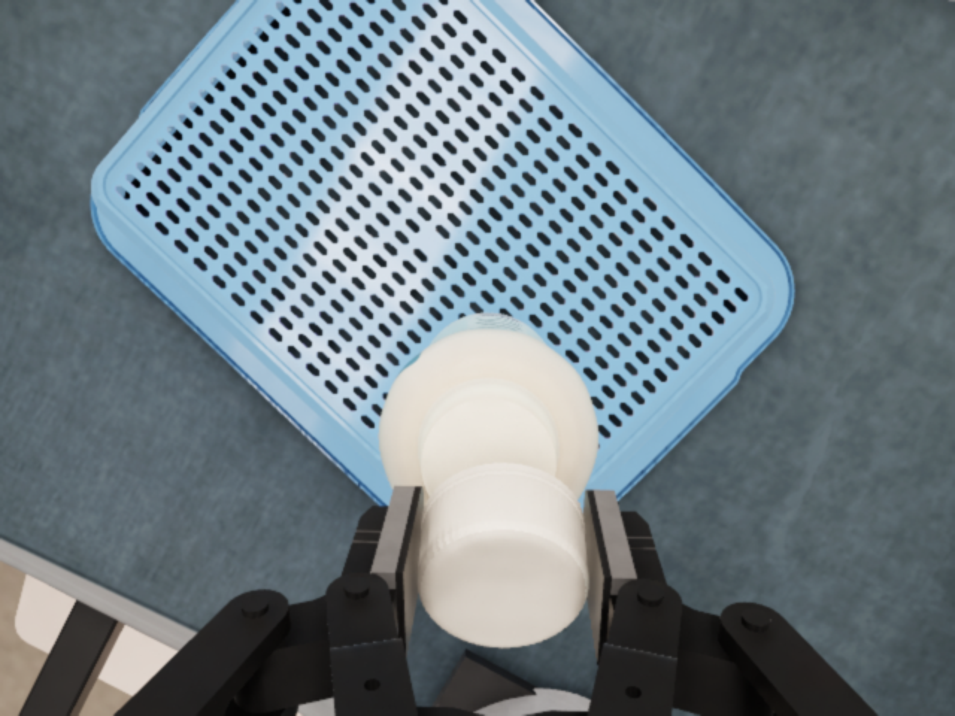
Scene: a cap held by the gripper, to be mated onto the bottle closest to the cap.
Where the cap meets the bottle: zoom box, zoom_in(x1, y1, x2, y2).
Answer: zoom_in(270, 280, 650, 660)
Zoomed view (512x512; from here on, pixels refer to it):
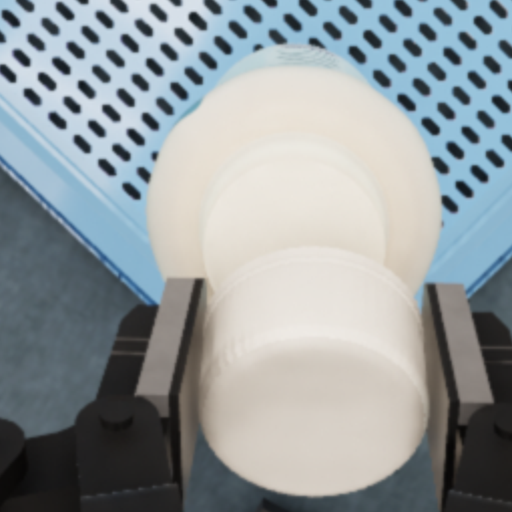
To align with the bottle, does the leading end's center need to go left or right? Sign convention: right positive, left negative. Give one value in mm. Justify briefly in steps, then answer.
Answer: Leading end at [312, 333], bottle at [294, 249]
Gap along the axis ≈ 9.5 mm
Pushed straight on, it lands at [311, 317]
Its miss has a component of 15.3 px right
Scale that way ≈ 5.25 px/mm
Offset = 15.3 / 5.25 = 2.9 mm
So: -2.9
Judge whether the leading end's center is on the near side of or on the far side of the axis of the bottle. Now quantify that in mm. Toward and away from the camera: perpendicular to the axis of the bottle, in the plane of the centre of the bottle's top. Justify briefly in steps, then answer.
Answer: Leading end at [312, 333], bottle at [294, 249]
Gap along the axis ≈ 9.5 mm
Pushed straight on, it lands at [311, 317]
Its miss has a component of 68.3 px to the far side
Scale that way ≈ 5.14 px/mm
Offset = 68.3 / 5.14 = 13.3 mm
So: Far side, 13.3 mm
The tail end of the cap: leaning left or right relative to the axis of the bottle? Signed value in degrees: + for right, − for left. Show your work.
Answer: Leading end at [312, 333]
20 mm back along its center line: [313, 416]
If it were straight, that would be at [315, 373]
The difference has a component of 3.4 px left
At about 6.06 px/mm, that's 3.4 / 6.06 = 0.6 mm
Its tail end leans asin(0.6 / 20) = 2° that way, so its leading end points right
So: -2
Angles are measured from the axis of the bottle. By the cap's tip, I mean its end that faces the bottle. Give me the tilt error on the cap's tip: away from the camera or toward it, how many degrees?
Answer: Toward the camera, 24°
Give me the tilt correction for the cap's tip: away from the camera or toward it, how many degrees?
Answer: Away from the camera, 24°
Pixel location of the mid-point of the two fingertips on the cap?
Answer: [313, 340]
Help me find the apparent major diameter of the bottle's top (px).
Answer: 182 px
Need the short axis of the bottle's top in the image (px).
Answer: 178 px
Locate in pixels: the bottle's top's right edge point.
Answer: [386, 246]
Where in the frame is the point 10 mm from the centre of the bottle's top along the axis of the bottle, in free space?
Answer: [294, 263]
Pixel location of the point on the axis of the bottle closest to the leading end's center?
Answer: [294, 262]
